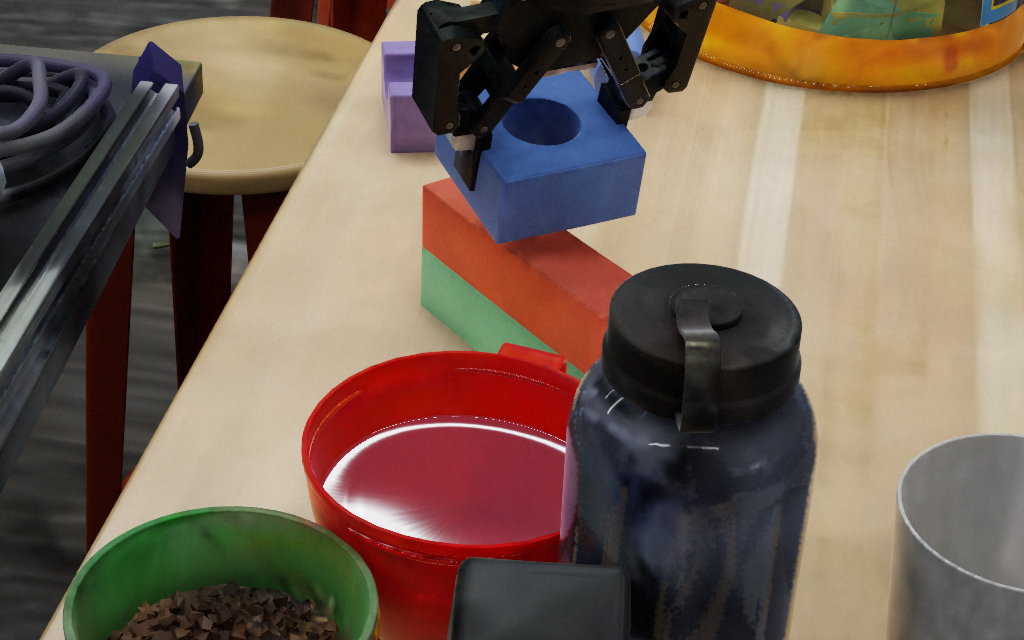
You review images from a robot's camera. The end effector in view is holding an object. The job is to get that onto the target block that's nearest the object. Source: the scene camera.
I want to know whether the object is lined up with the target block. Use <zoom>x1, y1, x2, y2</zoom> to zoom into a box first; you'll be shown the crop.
<zoom>300, 90, 740, 530</zoom>
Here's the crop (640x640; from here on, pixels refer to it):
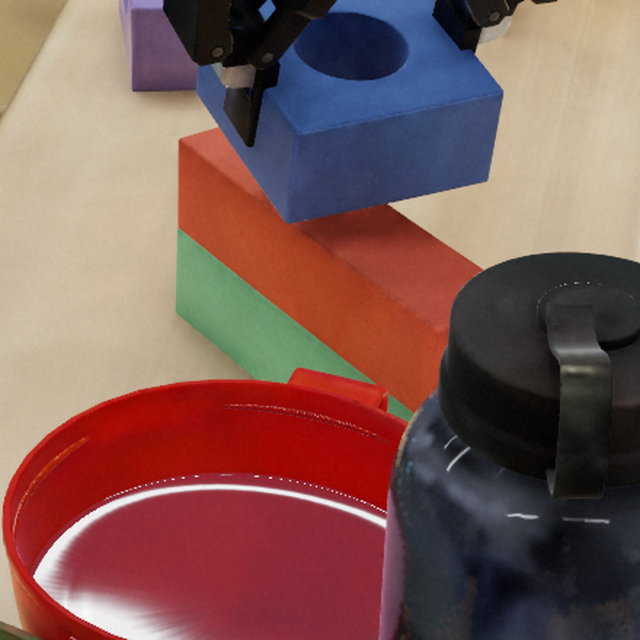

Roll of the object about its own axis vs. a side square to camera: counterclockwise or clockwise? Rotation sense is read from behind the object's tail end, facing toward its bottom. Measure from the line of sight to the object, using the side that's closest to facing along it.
counterclockwise

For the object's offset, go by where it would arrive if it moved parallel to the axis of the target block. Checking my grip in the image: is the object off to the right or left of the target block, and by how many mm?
Left, 2.9 mm

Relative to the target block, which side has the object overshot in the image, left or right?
Left

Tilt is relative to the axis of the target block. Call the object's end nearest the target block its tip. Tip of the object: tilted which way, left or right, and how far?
4° to the left

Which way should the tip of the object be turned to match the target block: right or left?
Right

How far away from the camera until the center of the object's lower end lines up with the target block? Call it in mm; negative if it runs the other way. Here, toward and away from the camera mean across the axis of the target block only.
-4.5

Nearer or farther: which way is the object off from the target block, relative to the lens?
Farther

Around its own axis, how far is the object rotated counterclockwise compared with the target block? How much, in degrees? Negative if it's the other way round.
-11

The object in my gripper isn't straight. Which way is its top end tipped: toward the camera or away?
Toward the camera.

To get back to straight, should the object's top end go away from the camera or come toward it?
Away

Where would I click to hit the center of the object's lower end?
[340, 137]

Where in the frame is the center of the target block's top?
[344, 215]

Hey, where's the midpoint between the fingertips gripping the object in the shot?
[338, 123]

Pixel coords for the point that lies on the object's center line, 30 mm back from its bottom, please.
[350, 65]

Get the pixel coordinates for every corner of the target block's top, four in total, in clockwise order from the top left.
[175, 137], [262, 110], [527, 298], [437, 333]

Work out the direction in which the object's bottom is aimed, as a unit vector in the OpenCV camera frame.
[-0.10, 0.75, 0.65]

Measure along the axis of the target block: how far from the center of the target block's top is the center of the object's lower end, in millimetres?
27.7 mm

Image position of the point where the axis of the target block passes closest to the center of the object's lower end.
[348, 144]

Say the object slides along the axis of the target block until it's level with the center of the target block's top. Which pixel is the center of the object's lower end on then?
[336, 207]

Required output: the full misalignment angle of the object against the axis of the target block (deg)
9°
